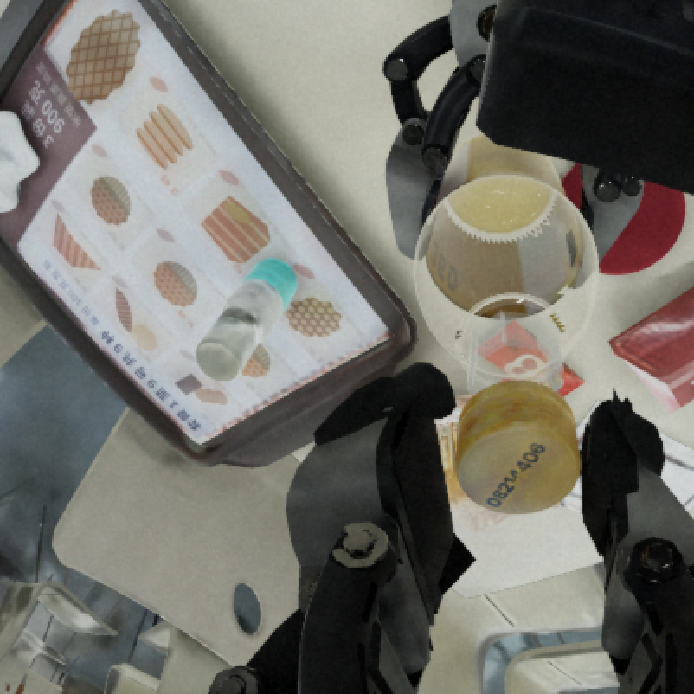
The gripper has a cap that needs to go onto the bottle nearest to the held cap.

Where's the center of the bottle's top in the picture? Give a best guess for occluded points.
(515, 380)

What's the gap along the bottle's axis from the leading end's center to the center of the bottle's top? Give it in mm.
4.0 mm

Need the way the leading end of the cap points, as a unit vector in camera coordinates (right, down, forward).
[0.02, -0.56, 0.83]

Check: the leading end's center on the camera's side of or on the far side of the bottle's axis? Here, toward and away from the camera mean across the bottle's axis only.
far side

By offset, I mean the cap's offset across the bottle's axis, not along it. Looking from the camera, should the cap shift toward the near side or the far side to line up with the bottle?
Near side

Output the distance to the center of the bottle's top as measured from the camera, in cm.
12.7 cm

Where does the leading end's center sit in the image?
(516, 427)

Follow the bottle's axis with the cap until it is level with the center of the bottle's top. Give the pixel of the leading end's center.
(515, 416)

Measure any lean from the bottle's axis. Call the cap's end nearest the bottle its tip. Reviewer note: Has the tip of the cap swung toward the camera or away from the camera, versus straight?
The tip has swung 3° away from the camera.

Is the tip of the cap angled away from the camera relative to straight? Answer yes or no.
yes

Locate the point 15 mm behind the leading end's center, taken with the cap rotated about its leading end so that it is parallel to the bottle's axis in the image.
(518, 472)

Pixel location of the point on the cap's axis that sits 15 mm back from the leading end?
(518, 469)
